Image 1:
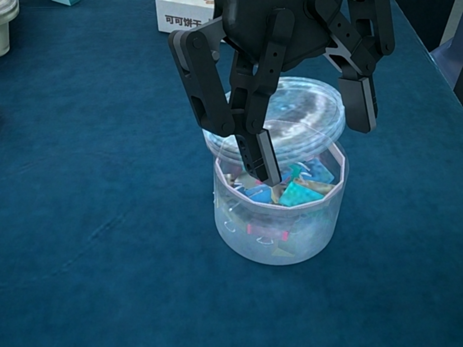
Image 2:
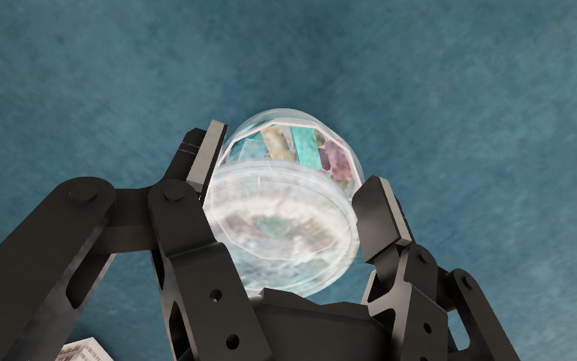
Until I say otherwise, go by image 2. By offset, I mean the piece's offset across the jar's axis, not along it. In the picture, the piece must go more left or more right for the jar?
More right
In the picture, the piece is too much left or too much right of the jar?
Too much left
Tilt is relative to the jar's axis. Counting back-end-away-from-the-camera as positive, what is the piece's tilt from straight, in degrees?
13.6 degrees
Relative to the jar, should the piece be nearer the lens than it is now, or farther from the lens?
Nearer
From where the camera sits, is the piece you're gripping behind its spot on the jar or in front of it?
Behind
